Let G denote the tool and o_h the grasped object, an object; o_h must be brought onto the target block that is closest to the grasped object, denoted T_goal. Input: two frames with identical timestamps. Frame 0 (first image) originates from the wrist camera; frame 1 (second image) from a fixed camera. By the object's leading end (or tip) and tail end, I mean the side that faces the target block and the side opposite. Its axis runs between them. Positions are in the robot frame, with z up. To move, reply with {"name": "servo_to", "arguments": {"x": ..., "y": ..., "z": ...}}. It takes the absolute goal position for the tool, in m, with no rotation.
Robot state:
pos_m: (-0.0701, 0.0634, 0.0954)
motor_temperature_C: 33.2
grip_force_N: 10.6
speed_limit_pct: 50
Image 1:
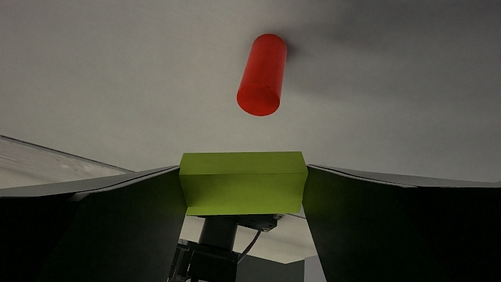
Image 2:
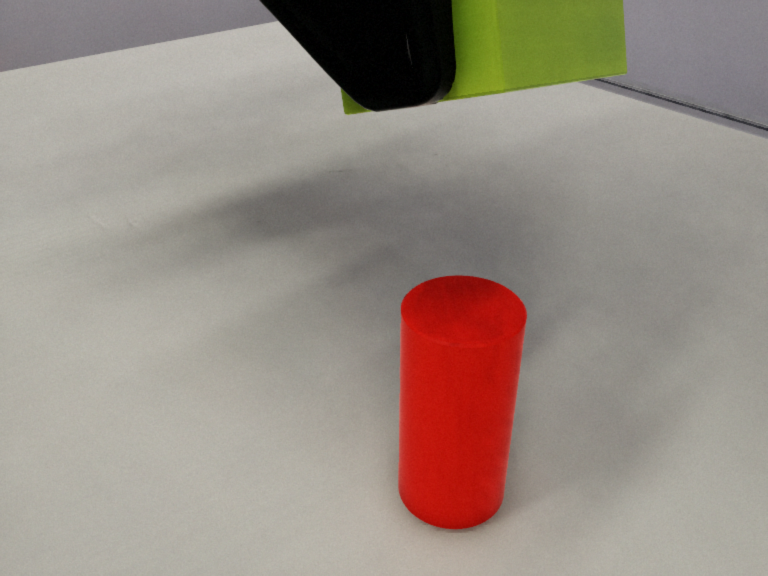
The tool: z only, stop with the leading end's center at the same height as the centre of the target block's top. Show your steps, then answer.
Now at (-0.0701, 0.0634, 0.0954)
Move by (0.0000, 0.0000, -0.0433)
x: -0.0701 + 0.0000 = -0.0701
y: 0.0634 + 0.0000 = 0.0634
z: 0.0954 - 0.0433 = 0.0521
Answer: {"name": "servo_to", "arguments": {"x": -0.0701, "y": 0.0634, "z": 0.0521}}

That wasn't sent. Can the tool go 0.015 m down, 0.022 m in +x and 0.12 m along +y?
{"name": "servo_to", "arguments": {"x": -0.0481, "y": 0.1834, "z": 0.0804}}
